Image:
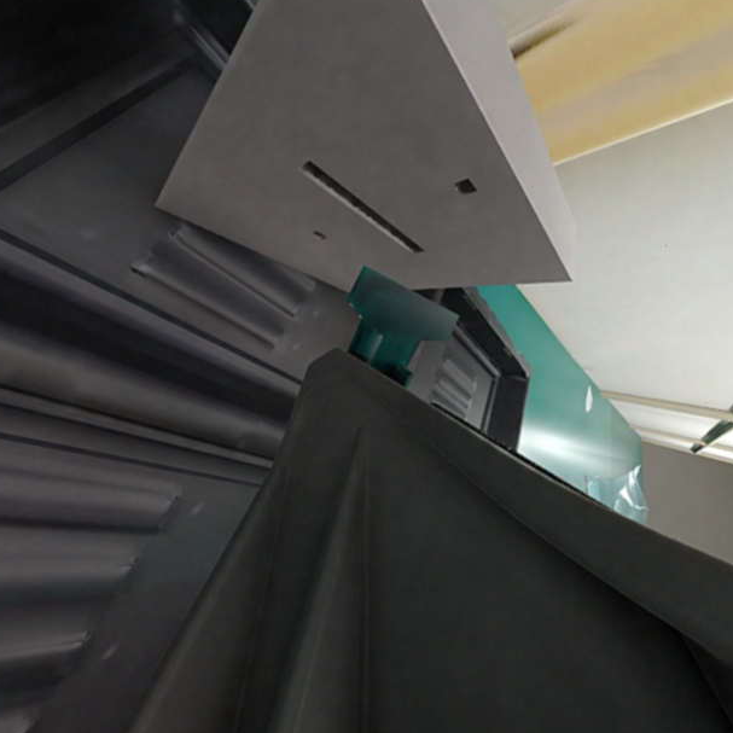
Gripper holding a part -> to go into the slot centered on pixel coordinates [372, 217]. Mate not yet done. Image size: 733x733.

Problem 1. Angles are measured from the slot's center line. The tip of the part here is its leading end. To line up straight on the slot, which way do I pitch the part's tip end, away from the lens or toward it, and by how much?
Away from the lens, 18.3°

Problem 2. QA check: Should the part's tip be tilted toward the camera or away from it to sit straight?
The tip should be tilted 18.3° away from the camera.

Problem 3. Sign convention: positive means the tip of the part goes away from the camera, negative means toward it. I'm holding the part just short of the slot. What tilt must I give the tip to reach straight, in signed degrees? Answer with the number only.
18.3

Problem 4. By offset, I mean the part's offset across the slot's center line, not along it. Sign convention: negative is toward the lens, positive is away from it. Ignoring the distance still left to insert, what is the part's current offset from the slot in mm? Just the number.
6.1

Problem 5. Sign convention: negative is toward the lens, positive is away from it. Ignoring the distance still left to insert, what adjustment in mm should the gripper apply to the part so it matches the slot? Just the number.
-6.1

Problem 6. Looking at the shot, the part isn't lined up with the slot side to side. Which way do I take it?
Left

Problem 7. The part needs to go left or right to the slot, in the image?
Left

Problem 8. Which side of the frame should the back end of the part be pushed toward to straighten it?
Right
